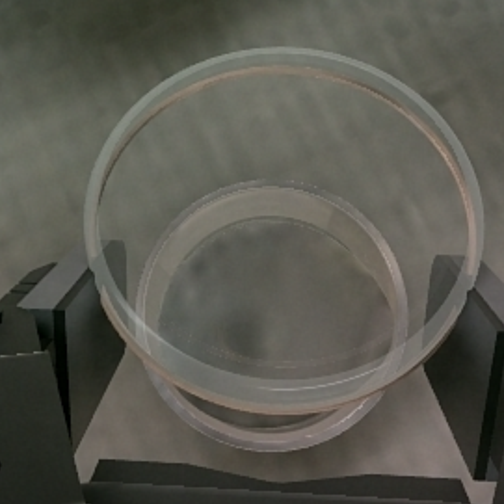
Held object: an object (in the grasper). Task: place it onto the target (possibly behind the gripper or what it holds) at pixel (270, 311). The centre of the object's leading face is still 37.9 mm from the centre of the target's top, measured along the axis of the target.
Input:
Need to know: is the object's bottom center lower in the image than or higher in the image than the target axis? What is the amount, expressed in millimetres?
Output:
higher, 10.9 mm

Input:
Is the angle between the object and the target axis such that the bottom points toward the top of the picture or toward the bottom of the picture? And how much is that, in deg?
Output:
down, 15 degrees

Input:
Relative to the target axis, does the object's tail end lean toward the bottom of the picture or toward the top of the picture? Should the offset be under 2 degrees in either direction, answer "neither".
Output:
up
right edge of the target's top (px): [410, 311]
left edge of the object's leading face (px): [89, 223]
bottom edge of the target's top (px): [271, 453]
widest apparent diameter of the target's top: 278 px
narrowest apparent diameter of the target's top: 272 px
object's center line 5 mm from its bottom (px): [282, 208]
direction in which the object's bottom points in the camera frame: [0.02, 0.40, 0.92]
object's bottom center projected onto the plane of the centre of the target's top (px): [277, 261]
